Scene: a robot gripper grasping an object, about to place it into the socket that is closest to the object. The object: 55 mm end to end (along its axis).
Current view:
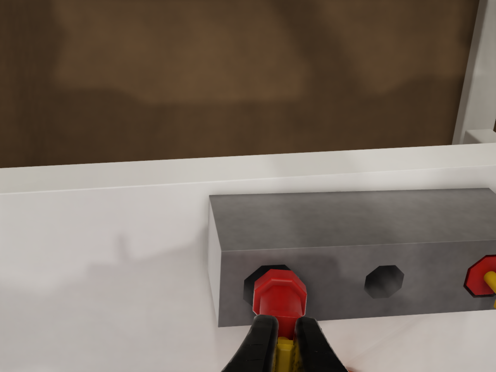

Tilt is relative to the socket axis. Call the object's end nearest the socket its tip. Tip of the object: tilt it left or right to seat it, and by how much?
Left by 6°
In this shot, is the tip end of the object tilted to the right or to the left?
It's tilted to the right.
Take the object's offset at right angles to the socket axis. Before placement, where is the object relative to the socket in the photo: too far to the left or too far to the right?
It's too far to the right.
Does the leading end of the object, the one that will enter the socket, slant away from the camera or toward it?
away
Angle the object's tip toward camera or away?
toward
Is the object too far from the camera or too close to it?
Too close to the camera, by 1.7 mm.
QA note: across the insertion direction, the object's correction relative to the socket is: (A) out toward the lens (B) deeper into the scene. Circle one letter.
B
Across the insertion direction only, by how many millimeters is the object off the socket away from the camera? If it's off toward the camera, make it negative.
-1.7 mm
